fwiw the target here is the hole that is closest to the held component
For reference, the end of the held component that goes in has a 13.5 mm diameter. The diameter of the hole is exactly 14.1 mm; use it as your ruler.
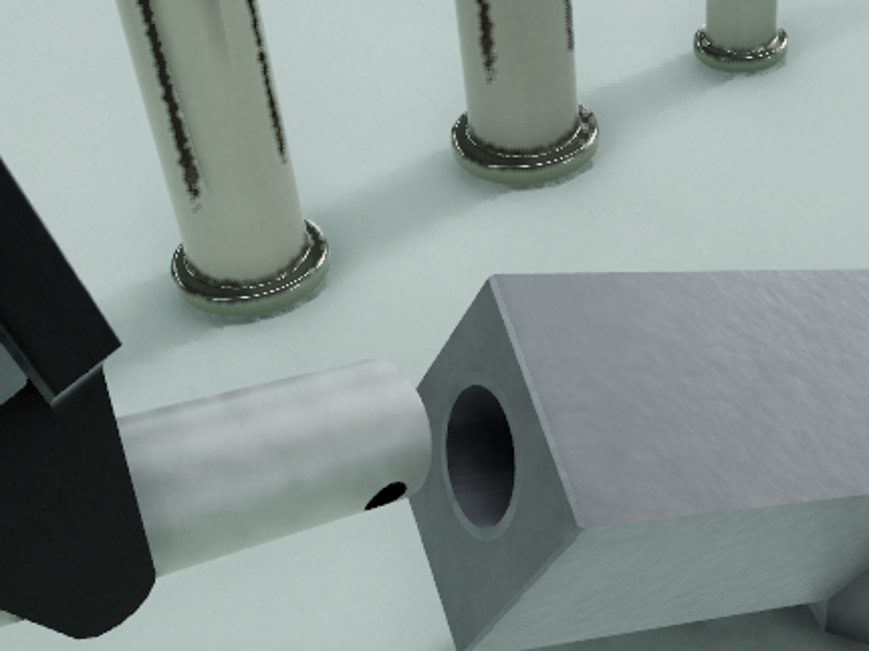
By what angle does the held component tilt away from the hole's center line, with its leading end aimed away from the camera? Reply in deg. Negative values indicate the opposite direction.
12
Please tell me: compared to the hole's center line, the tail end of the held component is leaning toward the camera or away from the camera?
toward
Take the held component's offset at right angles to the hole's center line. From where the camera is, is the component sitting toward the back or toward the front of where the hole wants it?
front
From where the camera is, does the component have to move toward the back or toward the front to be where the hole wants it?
back
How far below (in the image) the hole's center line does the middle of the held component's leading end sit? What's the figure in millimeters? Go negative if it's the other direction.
-3.4
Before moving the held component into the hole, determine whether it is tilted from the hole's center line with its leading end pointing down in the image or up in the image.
up
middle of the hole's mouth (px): (479, 456)
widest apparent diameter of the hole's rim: 144 px
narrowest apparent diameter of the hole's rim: 68 px
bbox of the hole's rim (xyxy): [446, 385, 515, 528]
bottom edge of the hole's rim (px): (485, 528)
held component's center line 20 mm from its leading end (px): (202, 479)
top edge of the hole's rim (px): (473, 385)
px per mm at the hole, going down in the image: 10.2
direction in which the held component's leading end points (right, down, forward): [0.70, -0.23, 0.68]
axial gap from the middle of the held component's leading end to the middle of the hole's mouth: 10.3 mm
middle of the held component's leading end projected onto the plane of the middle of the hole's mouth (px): (484, 421)
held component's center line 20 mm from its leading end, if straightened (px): (176, 443)
